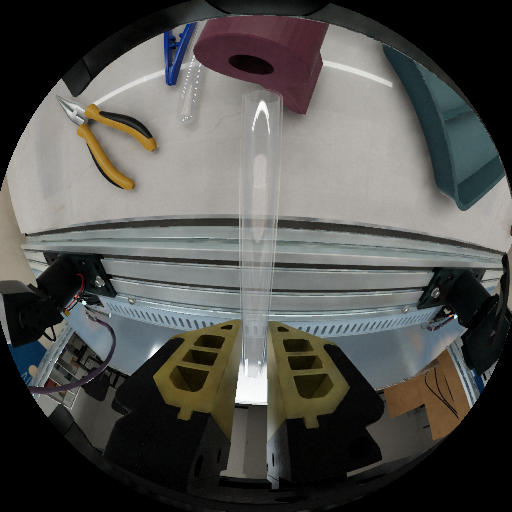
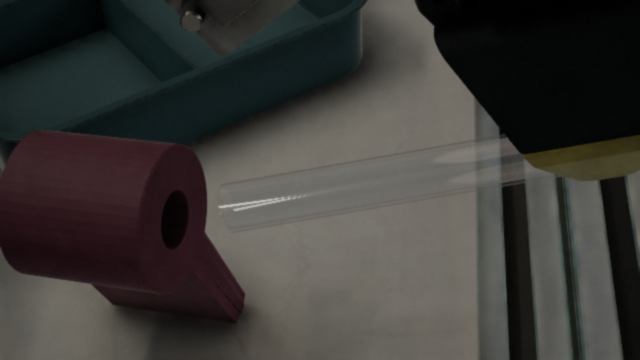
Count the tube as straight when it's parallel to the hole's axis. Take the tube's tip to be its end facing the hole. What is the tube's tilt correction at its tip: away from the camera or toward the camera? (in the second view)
The tip needs 6° away from the camera.

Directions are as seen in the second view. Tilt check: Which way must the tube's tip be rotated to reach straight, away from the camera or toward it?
The tip must be rotated 6° away from the camera.

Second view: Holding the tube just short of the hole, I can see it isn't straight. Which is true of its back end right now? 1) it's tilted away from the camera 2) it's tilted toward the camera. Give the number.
1

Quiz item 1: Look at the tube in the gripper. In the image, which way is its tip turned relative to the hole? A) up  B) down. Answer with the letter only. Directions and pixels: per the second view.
B

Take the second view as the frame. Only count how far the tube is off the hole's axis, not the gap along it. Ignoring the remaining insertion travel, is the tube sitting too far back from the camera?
Yes.

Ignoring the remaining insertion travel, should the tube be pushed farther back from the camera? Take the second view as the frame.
No.

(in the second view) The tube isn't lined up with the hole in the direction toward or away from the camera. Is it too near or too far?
Too far

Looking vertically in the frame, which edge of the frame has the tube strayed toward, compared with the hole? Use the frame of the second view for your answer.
The top edge

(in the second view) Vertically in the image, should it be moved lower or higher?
Lower
